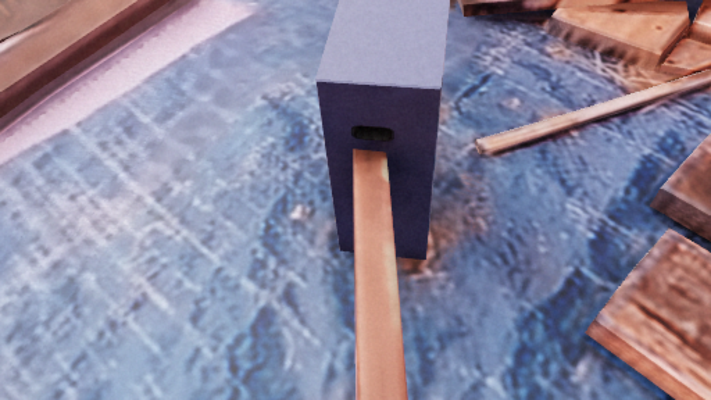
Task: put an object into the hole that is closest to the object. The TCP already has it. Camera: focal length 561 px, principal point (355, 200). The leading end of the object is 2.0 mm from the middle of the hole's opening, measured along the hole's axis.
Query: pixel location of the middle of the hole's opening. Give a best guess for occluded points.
(372, 133)

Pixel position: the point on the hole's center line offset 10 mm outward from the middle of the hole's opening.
(367, 157)

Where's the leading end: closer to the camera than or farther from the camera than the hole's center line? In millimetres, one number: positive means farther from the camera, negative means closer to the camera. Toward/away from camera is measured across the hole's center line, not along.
+6

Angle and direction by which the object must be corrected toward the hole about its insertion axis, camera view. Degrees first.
12° counterclockwise

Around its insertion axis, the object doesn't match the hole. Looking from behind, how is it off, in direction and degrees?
Clockwise by 12°

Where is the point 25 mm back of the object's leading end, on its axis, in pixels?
(371, 213)

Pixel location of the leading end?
(369, 151)

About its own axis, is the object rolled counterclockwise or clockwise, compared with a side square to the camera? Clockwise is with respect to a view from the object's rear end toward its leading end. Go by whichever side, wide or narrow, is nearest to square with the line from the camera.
Clockwise

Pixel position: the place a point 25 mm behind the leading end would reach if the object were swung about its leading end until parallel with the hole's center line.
(357, 216)

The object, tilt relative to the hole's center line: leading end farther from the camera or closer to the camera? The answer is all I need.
Farther

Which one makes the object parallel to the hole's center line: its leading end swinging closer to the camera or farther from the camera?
Closer

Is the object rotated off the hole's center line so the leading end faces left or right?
Left

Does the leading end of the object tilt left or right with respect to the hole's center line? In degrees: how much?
9° left

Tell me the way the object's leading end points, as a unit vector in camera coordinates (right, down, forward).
[-0.01, -0.76, 0.65]

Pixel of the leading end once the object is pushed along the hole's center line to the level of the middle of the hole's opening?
(370, 146)
